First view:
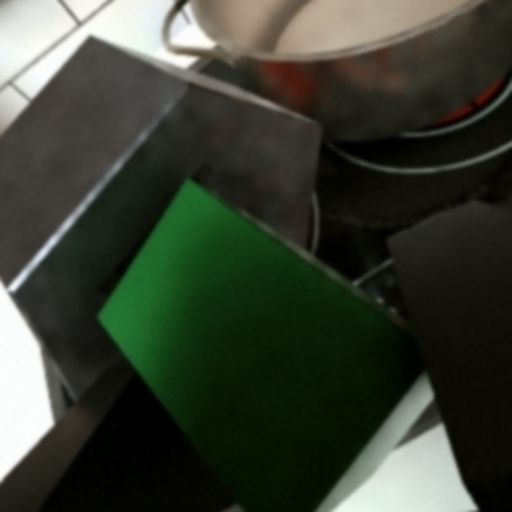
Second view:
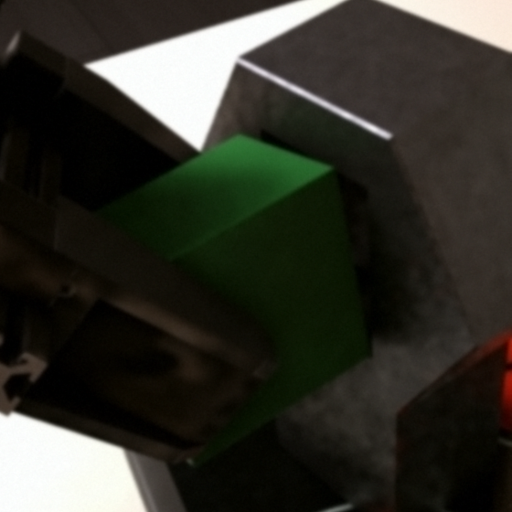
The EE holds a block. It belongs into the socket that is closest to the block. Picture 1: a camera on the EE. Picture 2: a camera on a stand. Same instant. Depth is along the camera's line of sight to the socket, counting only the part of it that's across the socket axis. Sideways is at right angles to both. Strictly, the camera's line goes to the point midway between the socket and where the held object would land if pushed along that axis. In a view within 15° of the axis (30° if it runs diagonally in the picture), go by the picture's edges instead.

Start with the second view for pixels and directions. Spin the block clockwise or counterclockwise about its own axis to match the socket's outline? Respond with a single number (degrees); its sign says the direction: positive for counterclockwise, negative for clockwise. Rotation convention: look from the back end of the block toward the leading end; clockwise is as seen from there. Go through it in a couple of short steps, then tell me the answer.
Across its leading end, its midline runs from (285, 148) to (323, 330)
Matched to the socket, that would run from (299, 155) to (310, 321)
So it's rolled about 11° counterclockwise
=> -11
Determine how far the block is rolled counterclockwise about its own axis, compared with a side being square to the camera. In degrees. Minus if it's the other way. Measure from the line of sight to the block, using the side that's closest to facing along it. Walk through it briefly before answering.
Across its leading end, its midline runs from (285, 148) to (323, 330)
Square to the camera, that would run from (249, 152) to (362, 336)
So it's rolled about 35° clockwise
=> -35
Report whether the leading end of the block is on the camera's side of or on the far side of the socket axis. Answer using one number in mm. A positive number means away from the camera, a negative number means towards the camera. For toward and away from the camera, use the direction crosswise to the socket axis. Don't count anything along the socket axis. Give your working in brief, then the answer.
The second view: leading end at (305, 243), socket at (317, 245)
The first view: leading end at (210, 271), socket at (206, 267)
Let g be the gap along the axis, d the offset away from the second view's camera, and s the offset downward in the second view
s ≈ -1.3 mm
In the second view it looks 1.5 mm out along the axis: 0.87 g + 0.49 d = 1.5
In the first view it looks 0.1 mm across the axis (down is positive): 0.66 d - 0.75 s = 0.1
Solving: g = 2.5 mm, d = -1.3 mm
=> -1.3
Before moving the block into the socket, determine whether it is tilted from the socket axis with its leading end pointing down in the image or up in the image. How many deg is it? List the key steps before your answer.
Leading end at (305, 243)
10 mm back along its center line: (260, 269)
If it were straight, that would be at (261, 270)
The difference has a component of 0.7 px up in the image
At about 5.79 px/mm, that's 0.7 / 5.79 = 0.1 mm
Its back end leans asin(0.1 / 10) = 1° that way, so its leading end points down in the image
=> 1 degree down
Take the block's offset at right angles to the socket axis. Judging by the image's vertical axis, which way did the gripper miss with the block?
Up
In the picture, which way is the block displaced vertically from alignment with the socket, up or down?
Up
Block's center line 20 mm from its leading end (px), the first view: (289, 342)
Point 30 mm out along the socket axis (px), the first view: (331, 375)
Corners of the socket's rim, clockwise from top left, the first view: (205, 160), (279, 252), (207, 340), (95, 290)
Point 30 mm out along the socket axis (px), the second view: (182, 326)
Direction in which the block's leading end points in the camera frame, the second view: [0.84, -0.46, 0.29]
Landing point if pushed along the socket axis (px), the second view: (316, 236)
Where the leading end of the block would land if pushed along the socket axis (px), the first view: (202, 264)
